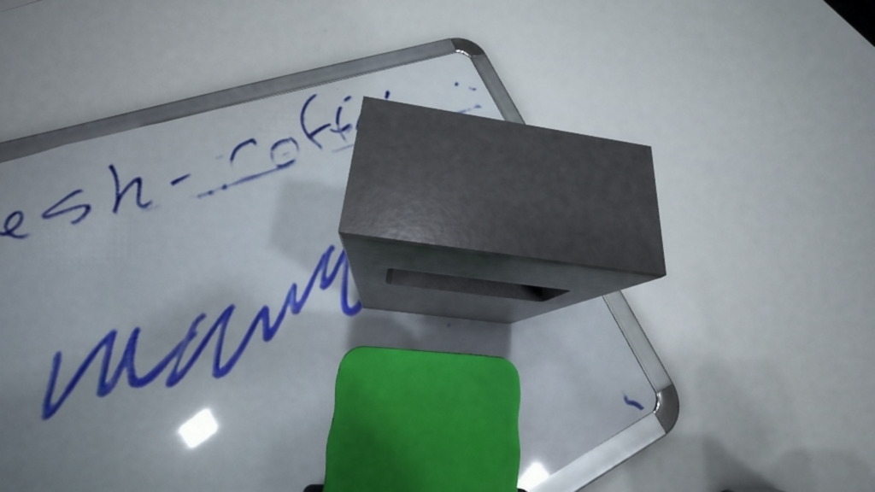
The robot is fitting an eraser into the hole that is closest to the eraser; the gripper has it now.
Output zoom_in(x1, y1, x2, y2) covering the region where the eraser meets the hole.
zoom_in(200, 32, 660, 492)
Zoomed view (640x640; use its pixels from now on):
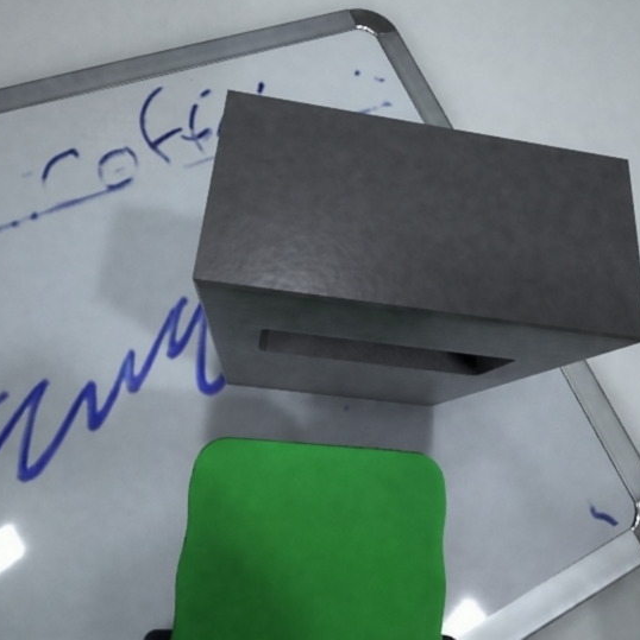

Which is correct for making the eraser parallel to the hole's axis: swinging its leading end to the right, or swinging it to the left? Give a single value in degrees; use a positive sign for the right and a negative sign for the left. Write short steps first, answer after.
Leading end at (320, 442)
30 mm back along its center line: (310, 584)
If it were straight, that would be at (307, 584)
The difference has a component of 2.9 px to the right
At about 4.56 px/mm, that's 2.9 / 4.56 = 0.6 mm
Its back end leans asin(0.6 / 30) = 1° that way, so its leading end points to the left
Answer: 1

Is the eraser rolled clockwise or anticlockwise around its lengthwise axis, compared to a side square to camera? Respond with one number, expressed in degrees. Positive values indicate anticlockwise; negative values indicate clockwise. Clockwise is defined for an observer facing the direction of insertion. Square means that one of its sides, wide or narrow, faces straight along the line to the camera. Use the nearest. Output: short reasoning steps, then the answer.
Across its leading end, its midline runs from (215, 435) to (420, 450)
Square to the camera, that would run from (217, 435) to (423, 450)
So it's rolled about 7° clockwise
Answer: -7

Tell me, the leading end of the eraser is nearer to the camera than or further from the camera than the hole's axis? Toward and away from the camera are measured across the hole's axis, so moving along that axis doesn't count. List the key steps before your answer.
Leading end at (320, 442), hole at (381, 354)
Gap along the axis ≈ 21.6 mm
Pushed straight in, it lands at (328, 354)
Its miss has a component of 3.6 px further from the camera
Scale that way ≈ 0.88 px/mm
Offset = 3.6 / 0.88 = 4.1 mm
Answer: further
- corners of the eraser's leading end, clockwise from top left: (212, 433), (434, 449), (408, 450), (218, 436)
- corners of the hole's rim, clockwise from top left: (260, 328), (519, 360), (477, 376), (258, 350)
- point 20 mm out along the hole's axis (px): (376, 440)
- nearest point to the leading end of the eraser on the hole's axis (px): (375, 447)
